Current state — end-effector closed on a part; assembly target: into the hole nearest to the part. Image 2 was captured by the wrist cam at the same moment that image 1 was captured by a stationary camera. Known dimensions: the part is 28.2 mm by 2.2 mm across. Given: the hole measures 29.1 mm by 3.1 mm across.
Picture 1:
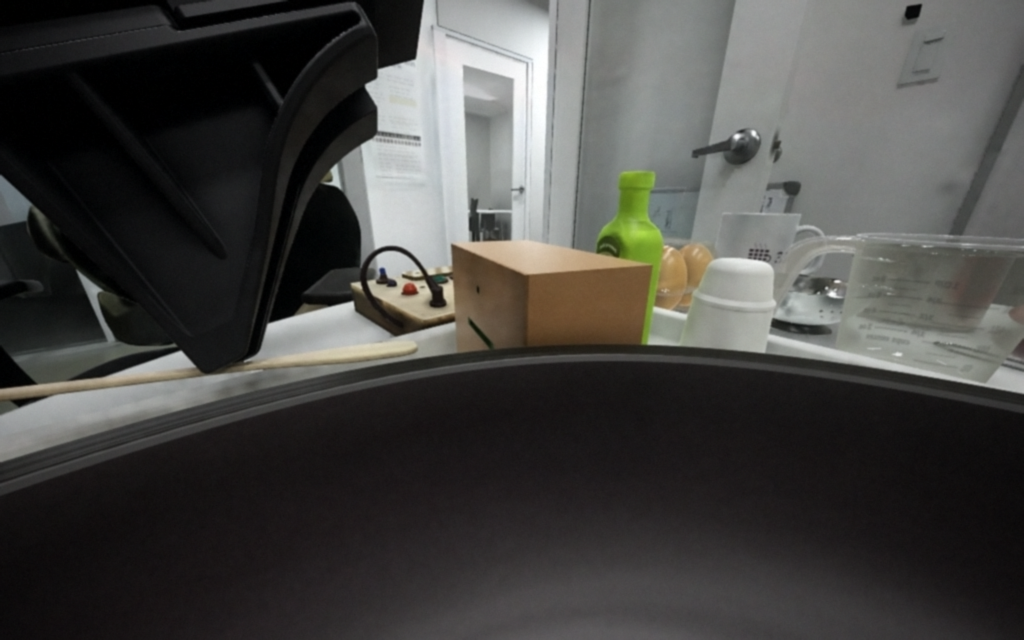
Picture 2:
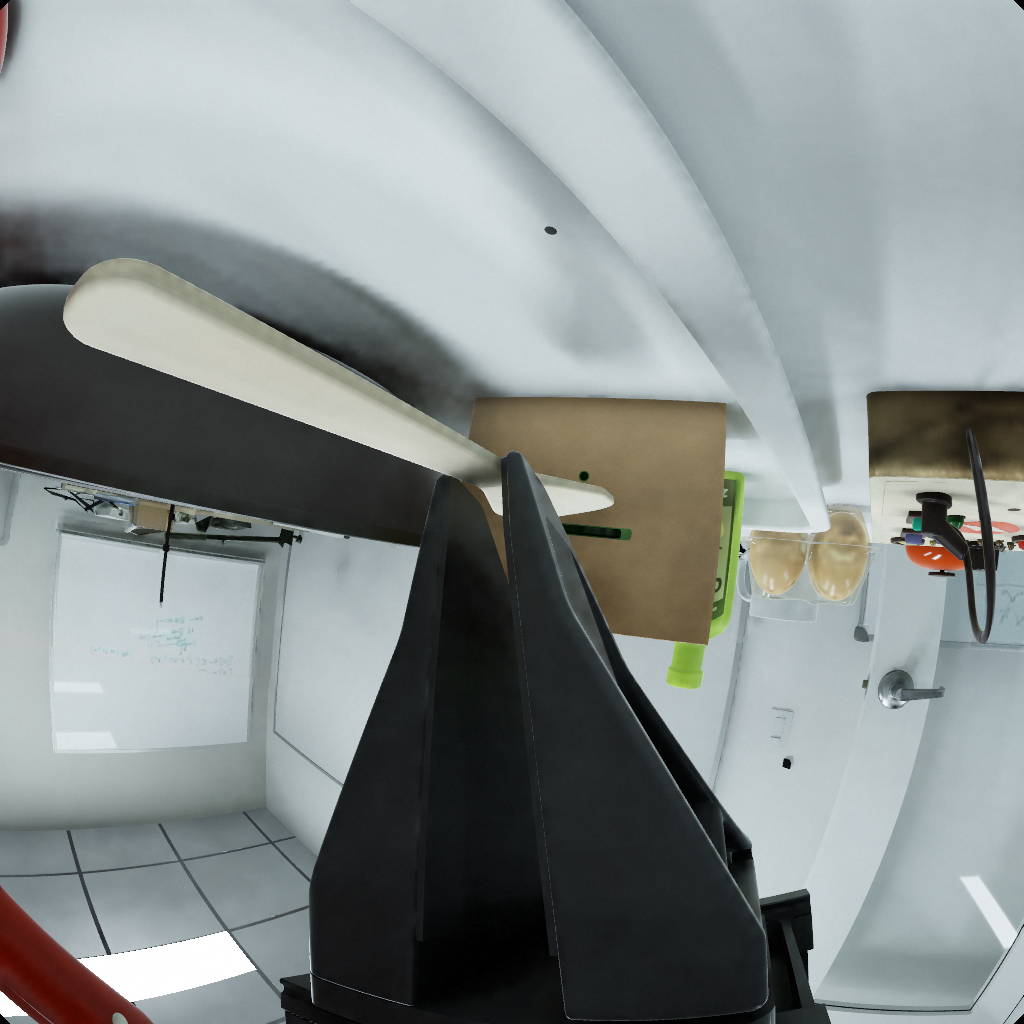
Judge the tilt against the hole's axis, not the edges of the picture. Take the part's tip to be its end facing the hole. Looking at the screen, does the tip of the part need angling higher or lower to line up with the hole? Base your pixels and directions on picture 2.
Lower
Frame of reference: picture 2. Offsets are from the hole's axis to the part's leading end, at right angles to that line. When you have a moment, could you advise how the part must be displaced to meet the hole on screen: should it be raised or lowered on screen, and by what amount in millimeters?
Lowered, 3 mm
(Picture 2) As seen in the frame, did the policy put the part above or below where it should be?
Above
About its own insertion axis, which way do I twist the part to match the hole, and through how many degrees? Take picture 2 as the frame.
Clockwise, through 13.4 degrees.
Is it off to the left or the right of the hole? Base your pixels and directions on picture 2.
right
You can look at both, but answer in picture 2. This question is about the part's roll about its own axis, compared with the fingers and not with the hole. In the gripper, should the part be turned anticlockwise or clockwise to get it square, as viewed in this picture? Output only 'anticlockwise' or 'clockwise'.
anticlockwise
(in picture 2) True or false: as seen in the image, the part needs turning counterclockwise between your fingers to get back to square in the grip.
True
